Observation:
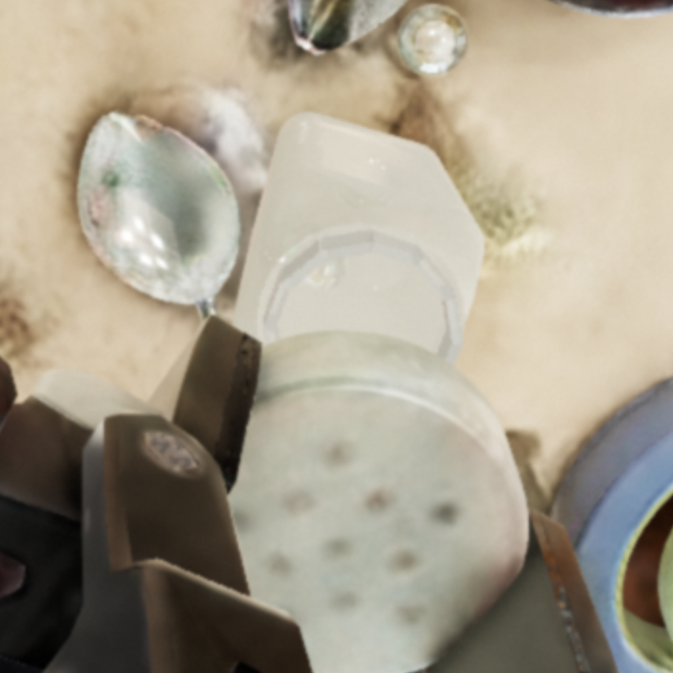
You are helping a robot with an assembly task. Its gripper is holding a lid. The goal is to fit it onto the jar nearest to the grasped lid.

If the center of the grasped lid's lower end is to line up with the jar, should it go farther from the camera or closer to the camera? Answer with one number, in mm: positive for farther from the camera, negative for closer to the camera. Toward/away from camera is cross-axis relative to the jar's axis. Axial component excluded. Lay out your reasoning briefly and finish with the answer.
Leading end at (342, 479), jar at (363, 338)
Gap along the axis ≈ 68.6 mm
Pushed straight on, it lands at (330, 303)
Its miss has a component of 37.8 px closer to the camera
Scale that way ≈ 5.36 px/mm
Offset = 37.8 / 5.36 = 7.1 mm
Answer: 7.1
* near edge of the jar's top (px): (353, 241)
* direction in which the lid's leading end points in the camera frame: [0.03, -0.17, 0.98]
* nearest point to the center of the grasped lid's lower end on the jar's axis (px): (389, 525)
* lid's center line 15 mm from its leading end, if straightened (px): (346, 539)
